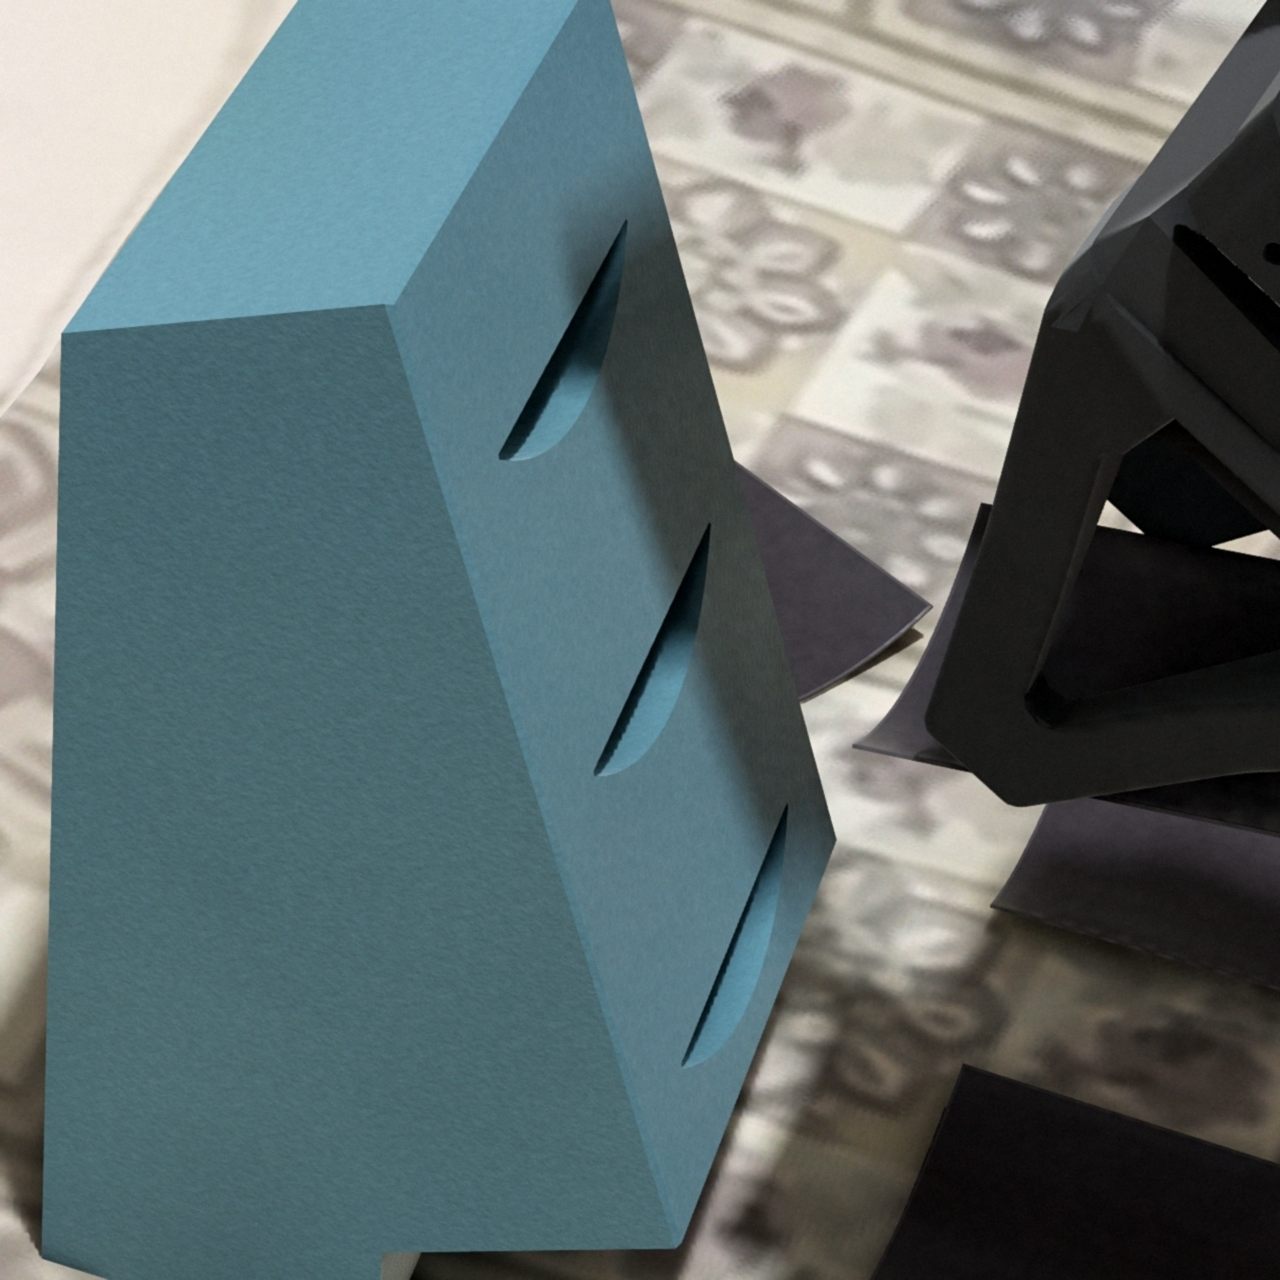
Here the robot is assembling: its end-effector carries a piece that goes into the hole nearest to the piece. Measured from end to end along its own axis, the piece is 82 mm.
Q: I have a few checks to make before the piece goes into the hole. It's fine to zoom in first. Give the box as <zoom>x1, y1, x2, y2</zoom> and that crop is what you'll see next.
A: <zoom>540, 290, 1280, 1030</zoom>
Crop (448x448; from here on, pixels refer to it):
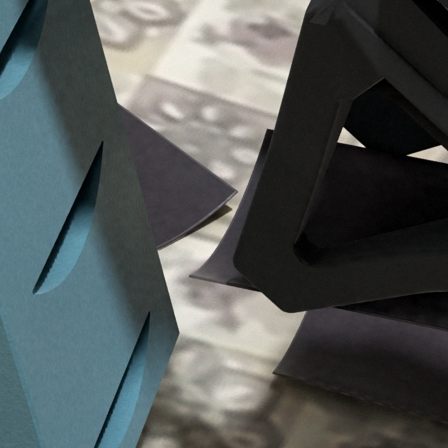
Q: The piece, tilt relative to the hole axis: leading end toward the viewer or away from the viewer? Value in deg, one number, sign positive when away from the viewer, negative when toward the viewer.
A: -3.8
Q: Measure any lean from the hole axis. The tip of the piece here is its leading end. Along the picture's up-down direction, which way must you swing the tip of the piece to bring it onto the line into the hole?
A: Downward
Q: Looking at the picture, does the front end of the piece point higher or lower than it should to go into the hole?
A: higher
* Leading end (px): (228, 214)
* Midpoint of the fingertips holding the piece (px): (310, 208)
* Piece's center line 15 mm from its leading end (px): (305, 229)
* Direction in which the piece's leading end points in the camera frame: [-0.94, -0.19, 0.28]
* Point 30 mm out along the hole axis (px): (222, 224)
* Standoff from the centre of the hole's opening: 32 mm
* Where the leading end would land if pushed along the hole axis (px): (73, 223)
